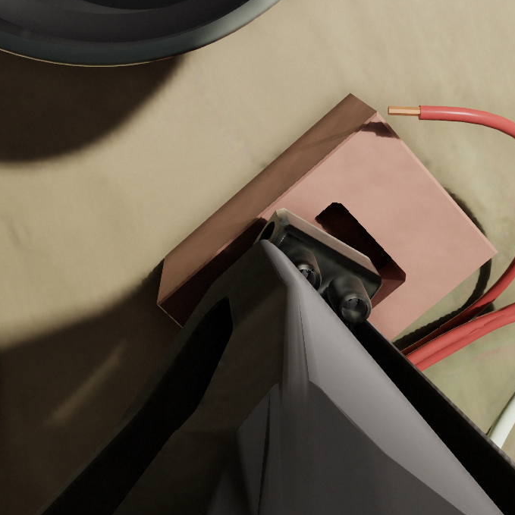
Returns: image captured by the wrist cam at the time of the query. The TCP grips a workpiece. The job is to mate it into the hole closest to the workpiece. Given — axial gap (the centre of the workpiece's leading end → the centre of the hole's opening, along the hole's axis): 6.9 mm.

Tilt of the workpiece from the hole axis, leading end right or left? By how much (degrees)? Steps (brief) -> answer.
Leading end at [279, 298]
10 mm back along its center line: [287, 326]
If it were straight, that would be at [286, 326]
The difference has a component of 0.8 px right
At about 5.83 px/mm, that's 0.8 / 5.83 = 0.1 mm
Its tail end leans asin(0.1 / 10) = 1° that way, so its leading end points left
Answer: 1 degree left
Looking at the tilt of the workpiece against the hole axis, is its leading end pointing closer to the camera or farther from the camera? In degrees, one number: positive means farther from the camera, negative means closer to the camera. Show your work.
Leading end at [279, 298]
10 mm back along its center line: [287, 326]
If it were straight, that would be at [286, 326]
The difference has a component of 0.3 px farther from the camera
At about 5.24 px/mm, that's 0.3 / 5.24 = 0.1 mm
Its tail end leans asin(0.1 / 10) = 1° that way, so its leading end points closer to the camera
Answer: -1
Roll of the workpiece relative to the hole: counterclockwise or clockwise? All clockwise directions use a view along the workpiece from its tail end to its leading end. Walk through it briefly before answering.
Across its leading end, its midline runs from [235, 362] to [325, 230]
Matched to the hole, that would run from [218, 350] to [342, 244]
So it's rolled about 16° counterclockwise
Answer: counterclockwise
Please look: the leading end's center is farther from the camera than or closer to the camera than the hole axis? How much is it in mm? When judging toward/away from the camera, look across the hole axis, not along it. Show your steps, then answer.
Leading end at [279, 298], hole at [310, 292]
Gap along the axis ≈ 6.9 mm
Pushed straight in, it lands at [275, 280]
Its miss has a component of 20.9 px closer to the camera
Scale that way ≈ 4.56 px/mm
Offset = 20.9 / 4.56 = 4.6 mm
Answer: 4.6 mm closer
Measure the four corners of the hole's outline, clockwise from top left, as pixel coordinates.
[210, 307], [337, 198], [409, 277], [286, 380]
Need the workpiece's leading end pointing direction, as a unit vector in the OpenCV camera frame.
[-0.08, -0.22, 0.97]
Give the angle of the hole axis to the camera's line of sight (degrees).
29
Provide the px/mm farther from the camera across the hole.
4.5
